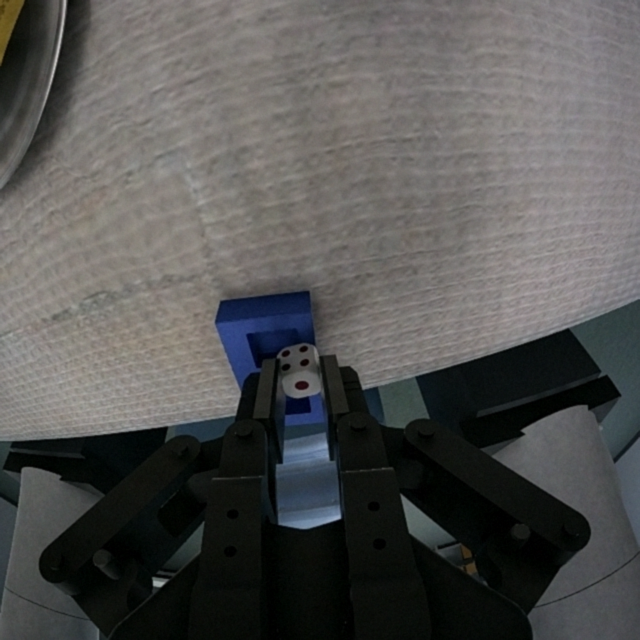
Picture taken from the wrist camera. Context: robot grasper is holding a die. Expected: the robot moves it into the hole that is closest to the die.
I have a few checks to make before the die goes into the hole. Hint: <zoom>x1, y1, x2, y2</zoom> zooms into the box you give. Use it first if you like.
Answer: <zoom>220, 260, 400, 440</zoom>
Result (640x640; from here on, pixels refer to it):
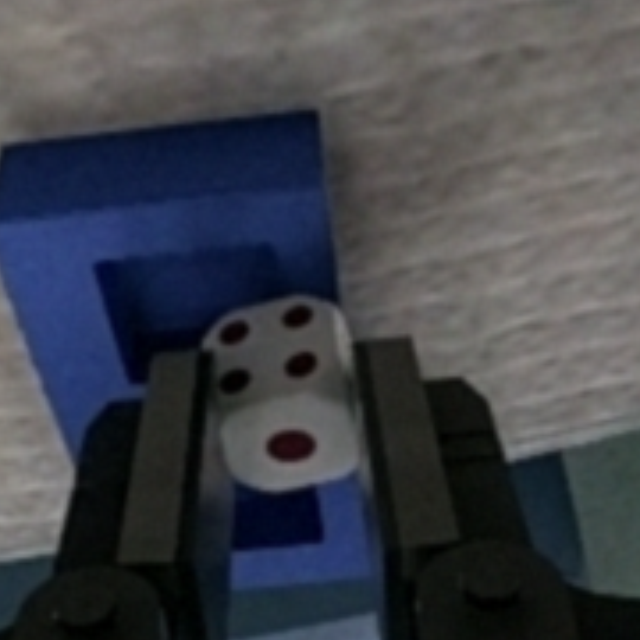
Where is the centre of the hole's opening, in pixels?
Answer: [197, 318]
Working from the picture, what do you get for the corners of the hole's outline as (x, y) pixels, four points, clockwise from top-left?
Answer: [90, 261], [274, 241], [295, 369], [129, 386]
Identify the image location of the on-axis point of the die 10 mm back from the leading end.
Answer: [288, 406]
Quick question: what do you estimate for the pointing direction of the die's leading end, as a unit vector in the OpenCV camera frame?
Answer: [-0.09, -0.62, 0.78]
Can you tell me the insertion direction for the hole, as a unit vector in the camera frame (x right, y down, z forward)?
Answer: [-0.08, -0.63, 0.77]
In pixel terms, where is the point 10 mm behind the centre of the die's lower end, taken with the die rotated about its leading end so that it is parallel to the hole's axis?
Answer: [287, 407]
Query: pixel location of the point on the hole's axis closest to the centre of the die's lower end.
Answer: [196, 334]
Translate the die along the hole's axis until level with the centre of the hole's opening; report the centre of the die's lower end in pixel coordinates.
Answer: [283, 329]
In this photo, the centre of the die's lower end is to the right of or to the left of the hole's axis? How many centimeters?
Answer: 1.07 cm right
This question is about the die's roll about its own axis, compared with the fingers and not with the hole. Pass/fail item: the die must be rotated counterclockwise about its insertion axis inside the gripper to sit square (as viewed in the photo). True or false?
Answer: False
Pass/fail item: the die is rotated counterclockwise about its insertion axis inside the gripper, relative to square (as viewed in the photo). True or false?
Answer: True
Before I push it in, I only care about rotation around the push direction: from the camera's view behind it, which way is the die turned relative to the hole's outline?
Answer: Counterclockwise
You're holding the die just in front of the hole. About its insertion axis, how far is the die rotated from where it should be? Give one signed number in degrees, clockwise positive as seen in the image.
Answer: -10°
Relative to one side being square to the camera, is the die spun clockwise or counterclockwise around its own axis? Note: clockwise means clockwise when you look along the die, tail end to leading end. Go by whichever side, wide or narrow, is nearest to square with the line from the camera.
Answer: counterclockwise
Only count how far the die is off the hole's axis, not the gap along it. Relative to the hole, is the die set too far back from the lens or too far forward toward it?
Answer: Too far back from the lens, 2.0 mm.
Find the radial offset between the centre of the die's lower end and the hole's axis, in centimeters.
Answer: 1.08
